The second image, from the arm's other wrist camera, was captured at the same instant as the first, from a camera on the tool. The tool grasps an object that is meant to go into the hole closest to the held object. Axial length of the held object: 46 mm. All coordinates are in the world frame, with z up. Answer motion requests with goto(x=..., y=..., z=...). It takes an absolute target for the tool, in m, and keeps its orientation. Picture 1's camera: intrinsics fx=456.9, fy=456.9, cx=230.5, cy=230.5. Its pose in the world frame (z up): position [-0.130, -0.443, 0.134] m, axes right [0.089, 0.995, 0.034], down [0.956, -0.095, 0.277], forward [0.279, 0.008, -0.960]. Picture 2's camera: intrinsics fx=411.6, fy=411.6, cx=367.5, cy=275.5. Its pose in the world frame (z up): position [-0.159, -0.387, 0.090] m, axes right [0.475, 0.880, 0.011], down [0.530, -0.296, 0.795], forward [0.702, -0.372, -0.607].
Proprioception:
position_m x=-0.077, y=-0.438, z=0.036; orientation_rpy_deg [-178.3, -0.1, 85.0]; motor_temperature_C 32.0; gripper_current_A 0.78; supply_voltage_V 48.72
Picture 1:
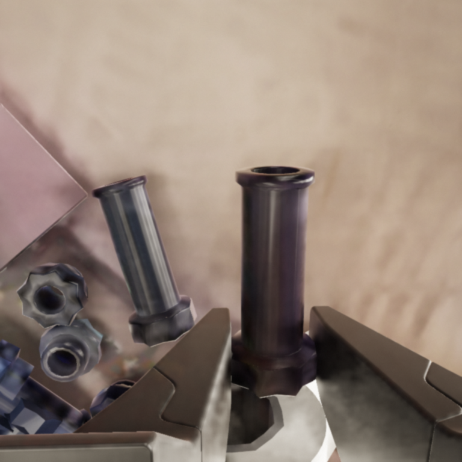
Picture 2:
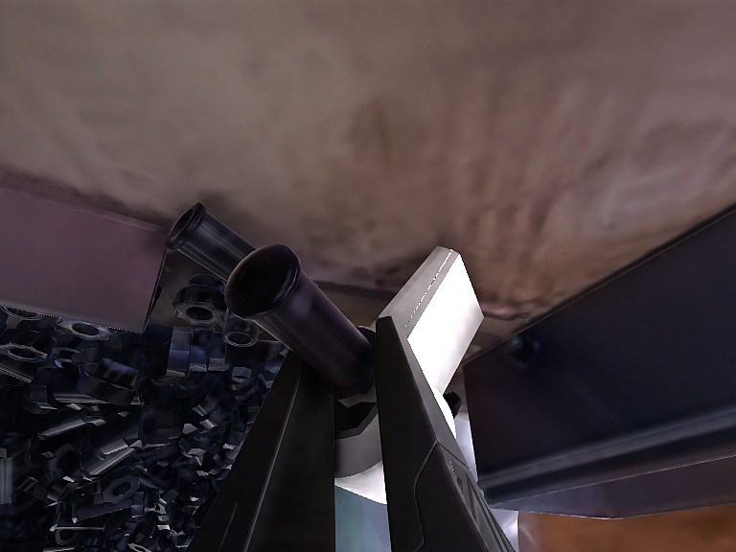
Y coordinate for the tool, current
-0.438
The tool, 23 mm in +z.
goto(x=-0.077, y=-0.438, z=0.059)
